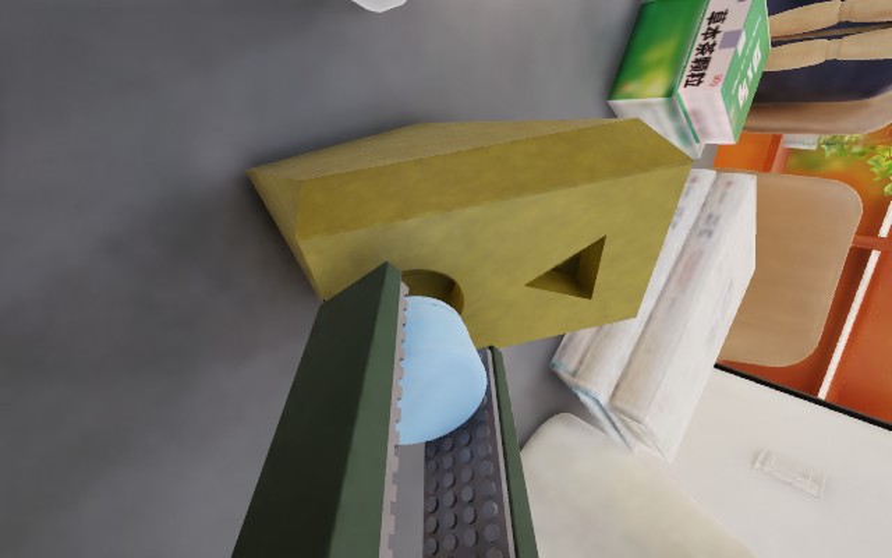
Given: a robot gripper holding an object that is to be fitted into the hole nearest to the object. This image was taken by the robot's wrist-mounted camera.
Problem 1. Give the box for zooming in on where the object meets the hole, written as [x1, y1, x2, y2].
[230, 170, 530, 470]
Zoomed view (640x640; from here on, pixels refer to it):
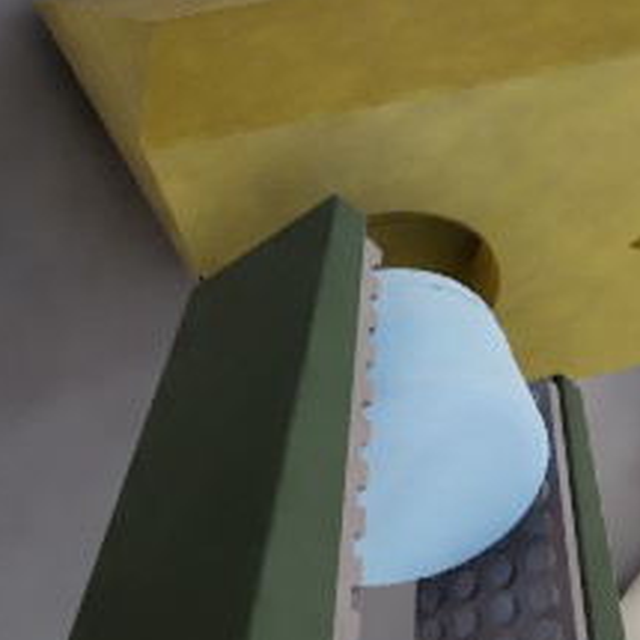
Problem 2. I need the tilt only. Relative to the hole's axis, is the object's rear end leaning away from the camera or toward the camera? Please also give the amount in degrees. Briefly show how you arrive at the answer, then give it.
If it were straight, the object would be seen about 53° from end-on
It's seen about 42° from end-on
Its rear end leans 53 - 42 = 11° toward the camera, so its leading end points away from the camera
So: Toward, 11°
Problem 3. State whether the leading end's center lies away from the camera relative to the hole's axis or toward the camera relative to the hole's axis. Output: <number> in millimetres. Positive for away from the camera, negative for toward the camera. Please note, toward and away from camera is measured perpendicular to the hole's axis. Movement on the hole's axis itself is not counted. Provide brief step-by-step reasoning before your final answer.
Leading end at (378, 374), hole at (388, 297)
Gap along the axis ≈ 16.9 mm
Pushed straight in, it lands at (362, 275)
Its miss has a component of 26.4 px toward the camera
Scale that way ≈ 4.94 px/mm
Offset = 26.4 / 4.94 = 5.3 mm
So: -5.3
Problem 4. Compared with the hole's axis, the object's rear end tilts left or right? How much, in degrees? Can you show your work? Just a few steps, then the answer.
Leading end at (378, 374)
10 mm back along its center line: (395, 432)
If it were straight, that would be at (389, 444)
The difference has a component of 8.0 px right
At about 8.92 px/mm, that's 8.0 / 8.92 = 0.9 mm
Its rear end leans asin(0.9 / 10) = 5° that way, so its leading end points left
So: Right, 5°
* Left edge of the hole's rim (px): (273, 318)
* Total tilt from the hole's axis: 12°
